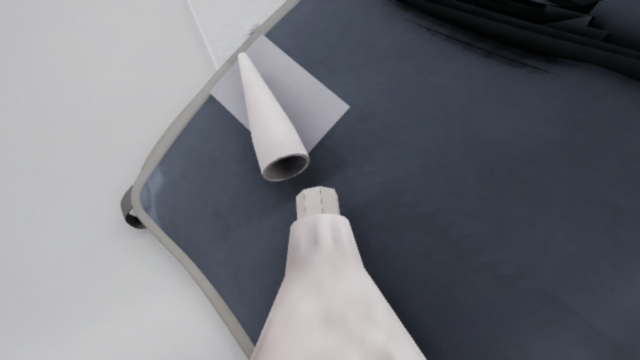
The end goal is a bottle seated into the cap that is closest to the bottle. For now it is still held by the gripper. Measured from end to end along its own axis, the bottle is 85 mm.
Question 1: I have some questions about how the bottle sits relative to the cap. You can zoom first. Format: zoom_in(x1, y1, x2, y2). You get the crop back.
zoom_in(170, 30, 500, 360)
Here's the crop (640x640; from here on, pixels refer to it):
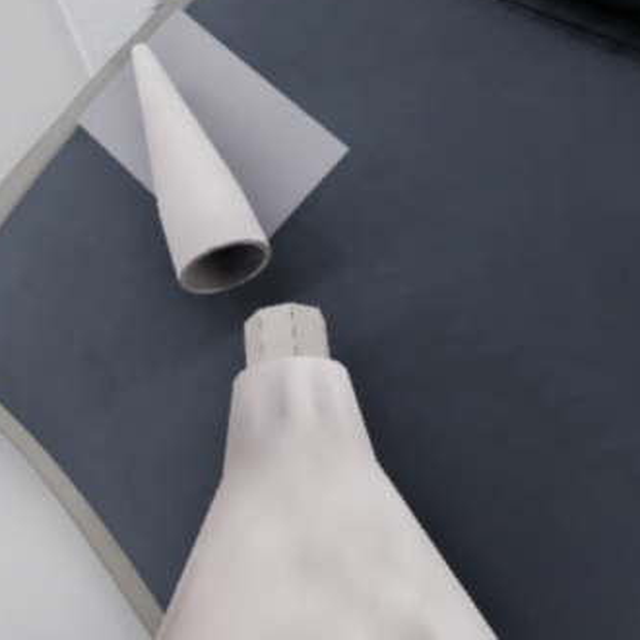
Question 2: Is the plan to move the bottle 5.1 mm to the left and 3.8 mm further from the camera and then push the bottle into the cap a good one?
No. Tilt the bottle's tail end 16° to the right and 7° further from the camera, pivoting on its leading end. Then make that move, and slide it straight in.
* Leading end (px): x=284, y=322
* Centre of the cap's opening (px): x=226, y=267
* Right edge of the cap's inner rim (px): x=264, y=252
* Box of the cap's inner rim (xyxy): [186, 243, 264, 289]
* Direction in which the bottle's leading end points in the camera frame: [-0.10, -0.87, 0.49]
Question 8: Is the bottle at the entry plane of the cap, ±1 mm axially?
No
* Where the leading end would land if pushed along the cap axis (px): x=252, y=245
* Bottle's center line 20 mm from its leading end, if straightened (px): x=340, y=452
